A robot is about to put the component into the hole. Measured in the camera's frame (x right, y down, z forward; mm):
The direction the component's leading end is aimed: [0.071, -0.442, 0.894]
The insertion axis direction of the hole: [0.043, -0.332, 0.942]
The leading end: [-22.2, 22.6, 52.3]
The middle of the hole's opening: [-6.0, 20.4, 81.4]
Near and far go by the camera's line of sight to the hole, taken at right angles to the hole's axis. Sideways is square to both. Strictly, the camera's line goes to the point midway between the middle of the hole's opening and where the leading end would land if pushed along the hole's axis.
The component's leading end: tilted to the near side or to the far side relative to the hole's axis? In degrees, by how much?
Near side, 7°

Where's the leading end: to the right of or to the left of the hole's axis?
Left

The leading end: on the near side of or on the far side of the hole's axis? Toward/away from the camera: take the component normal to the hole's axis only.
Near side
